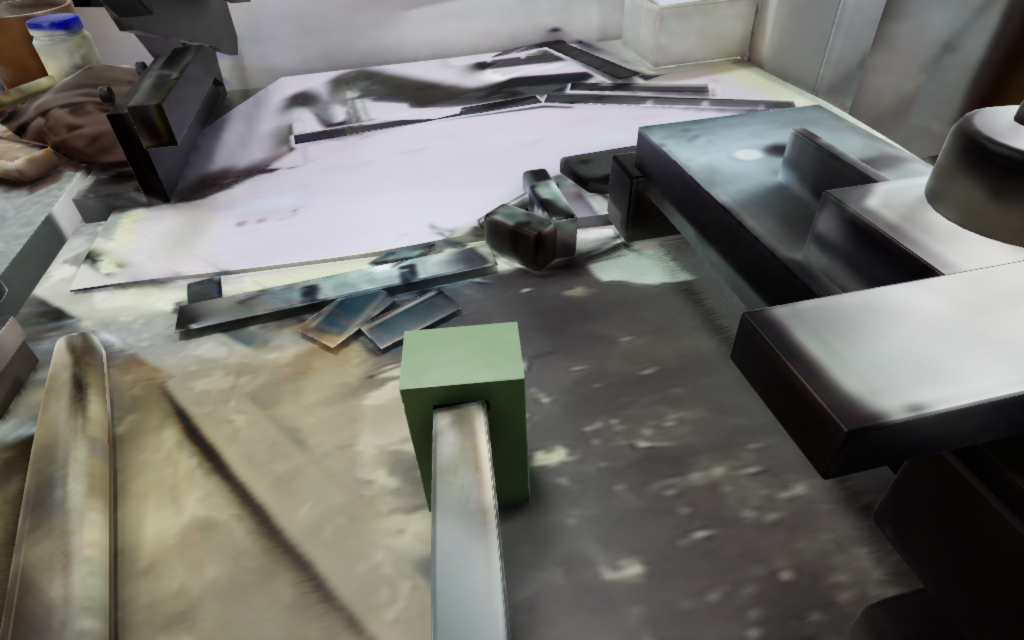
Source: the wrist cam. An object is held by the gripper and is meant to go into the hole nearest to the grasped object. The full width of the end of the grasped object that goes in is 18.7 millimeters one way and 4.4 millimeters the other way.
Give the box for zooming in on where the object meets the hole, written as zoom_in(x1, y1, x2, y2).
zoom_in(320, 330, 560, 570)
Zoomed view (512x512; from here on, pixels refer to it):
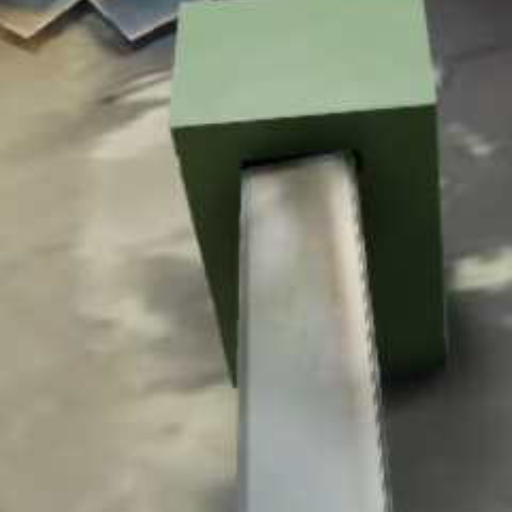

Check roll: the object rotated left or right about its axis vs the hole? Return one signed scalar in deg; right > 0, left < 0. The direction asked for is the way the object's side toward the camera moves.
-7

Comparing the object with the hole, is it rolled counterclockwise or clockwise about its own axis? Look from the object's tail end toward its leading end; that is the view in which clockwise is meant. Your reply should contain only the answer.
counterclockwise
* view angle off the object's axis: 52°
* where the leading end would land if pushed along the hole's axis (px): (298, 160)
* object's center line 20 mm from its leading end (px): (303, 276)
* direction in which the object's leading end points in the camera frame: [-0.10, -0.69, 0.72]

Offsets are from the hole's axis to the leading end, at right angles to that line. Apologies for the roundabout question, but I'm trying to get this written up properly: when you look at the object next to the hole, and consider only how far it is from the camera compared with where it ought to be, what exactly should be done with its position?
Move it farther from the camera

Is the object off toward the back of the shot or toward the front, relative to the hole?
Toward the front

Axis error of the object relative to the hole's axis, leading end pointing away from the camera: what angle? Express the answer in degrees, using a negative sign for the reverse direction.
-4

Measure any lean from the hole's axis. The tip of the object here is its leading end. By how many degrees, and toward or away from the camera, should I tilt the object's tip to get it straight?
4 degrees, away from the camera.

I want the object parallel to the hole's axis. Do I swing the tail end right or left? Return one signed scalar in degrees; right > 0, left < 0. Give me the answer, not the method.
-1

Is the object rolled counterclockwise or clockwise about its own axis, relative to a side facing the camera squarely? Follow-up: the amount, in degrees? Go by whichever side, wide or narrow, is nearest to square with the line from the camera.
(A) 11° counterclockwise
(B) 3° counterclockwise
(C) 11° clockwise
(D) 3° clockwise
A
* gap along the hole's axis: 1.5 mm
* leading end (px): (298, 167)
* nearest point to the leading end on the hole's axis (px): (300, 174)
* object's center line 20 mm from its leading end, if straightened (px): (299, 270)
